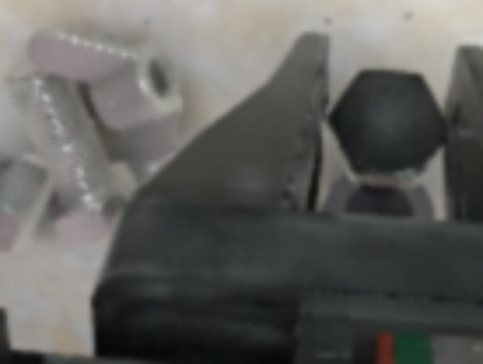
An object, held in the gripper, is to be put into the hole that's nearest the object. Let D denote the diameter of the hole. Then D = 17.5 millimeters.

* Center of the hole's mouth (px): (379, 214)
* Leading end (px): (381, 165)
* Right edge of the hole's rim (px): (413, 222)
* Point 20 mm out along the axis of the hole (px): (387, 176)
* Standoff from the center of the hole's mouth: 28.4 mm
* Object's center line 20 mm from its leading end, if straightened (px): (390, 119)
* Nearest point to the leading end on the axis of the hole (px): (391, 158)
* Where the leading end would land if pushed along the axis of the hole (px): (370, 221)
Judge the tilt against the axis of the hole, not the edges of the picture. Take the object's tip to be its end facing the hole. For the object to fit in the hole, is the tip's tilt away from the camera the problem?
Yes
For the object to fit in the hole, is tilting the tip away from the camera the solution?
No
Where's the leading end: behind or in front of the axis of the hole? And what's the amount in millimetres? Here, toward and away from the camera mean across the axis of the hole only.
2.4 mm in front
